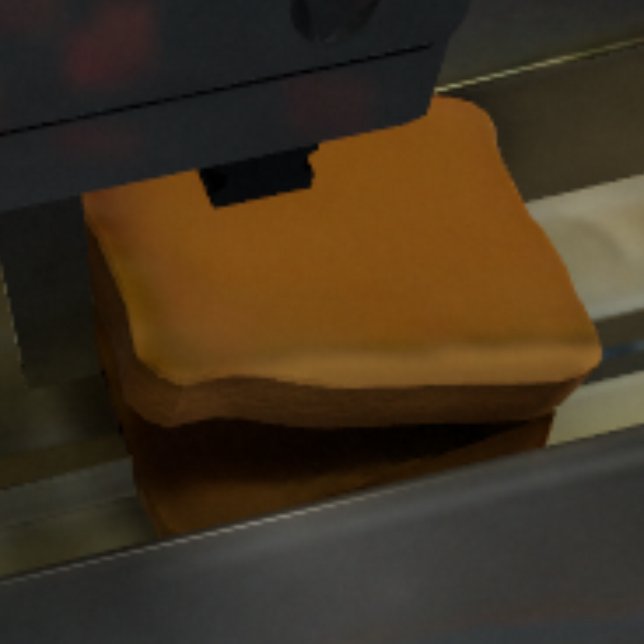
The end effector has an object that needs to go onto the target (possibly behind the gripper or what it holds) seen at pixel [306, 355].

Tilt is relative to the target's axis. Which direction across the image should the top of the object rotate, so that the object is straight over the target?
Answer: Left
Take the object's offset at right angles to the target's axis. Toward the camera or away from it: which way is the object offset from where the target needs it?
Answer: Away
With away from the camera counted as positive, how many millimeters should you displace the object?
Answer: -4 mm
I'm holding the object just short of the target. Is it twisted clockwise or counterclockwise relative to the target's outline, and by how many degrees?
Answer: Clockwise, 5 degrees.
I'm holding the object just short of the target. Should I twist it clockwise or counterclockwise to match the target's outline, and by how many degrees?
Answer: Counterclockwise, 5 degrees.
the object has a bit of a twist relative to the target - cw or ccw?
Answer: cw
